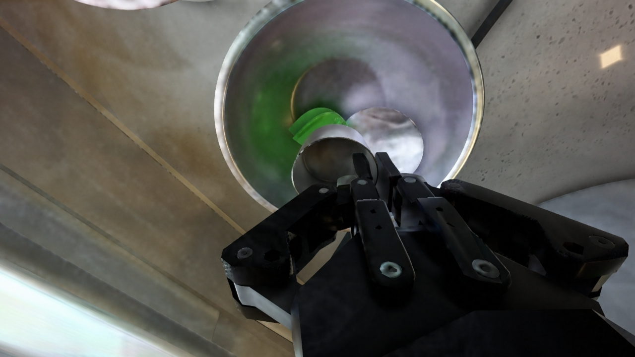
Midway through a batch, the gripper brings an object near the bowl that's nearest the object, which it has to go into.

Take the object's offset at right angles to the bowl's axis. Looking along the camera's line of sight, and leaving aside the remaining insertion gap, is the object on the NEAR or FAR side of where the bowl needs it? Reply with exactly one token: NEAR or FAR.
FAR

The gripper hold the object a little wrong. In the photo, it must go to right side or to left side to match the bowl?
Right side

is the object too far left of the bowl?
yes
